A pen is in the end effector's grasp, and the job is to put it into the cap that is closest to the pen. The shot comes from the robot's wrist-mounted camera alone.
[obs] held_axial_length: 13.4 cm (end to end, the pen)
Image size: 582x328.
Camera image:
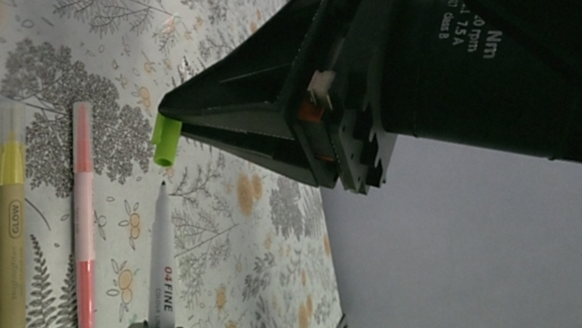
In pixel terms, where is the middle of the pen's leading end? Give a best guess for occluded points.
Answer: [163, 180]
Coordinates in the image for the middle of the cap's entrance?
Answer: [163, 162]
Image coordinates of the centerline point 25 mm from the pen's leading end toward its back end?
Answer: [162, 228]
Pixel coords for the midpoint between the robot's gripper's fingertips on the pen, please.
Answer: [160, 323]
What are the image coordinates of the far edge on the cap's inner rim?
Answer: [162, 165]
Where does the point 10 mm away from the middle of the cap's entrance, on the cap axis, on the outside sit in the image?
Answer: [159, 179]
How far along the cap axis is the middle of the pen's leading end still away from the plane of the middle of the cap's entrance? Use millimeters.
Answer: 11.2 mm
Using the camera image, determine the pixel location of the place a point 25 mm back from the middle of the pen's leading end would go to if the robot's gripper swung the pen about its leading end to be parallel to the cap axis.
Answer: [153, 230]
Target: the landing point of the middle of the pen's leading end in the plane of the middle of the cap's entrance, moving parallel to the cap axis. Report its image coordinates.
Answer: [167, 160]
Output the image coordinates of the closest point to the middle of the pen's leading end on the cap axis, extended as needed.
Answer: [159, 181]
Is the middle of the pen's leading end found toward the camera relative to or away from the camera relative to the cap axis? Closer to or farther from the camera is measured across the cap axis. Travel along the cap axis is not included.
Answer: toward
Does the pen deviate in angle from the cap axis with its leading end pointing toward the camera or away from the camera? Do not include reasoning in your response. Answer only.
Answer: away
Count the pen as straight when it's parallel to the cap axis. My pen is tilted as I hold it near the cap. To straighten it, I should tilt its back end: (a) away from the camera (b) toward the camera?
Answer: a
